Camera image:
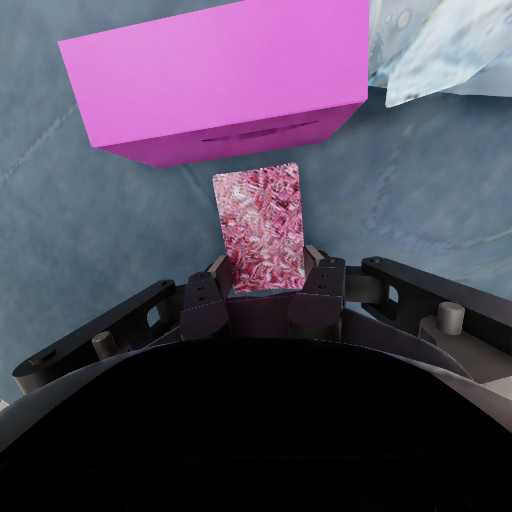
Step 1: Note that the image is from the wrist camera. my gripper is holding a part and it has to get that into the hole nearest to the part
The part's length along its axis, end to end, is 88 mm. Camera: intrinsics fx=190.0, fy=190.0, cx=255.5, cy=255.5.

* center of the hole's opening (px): [257, 134]
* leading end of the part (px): [253, 168]
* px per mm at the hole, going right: 2.0
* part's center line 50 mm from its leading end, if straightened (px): [263, 243]
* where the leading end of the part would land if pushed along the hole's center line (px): [251, 150]
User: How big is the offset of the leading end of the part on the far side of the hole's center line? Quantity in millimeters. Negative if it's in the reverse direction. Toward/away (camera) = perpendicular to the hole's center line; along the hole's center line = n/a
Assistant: 27.6
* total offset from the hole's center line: 27.9 mm
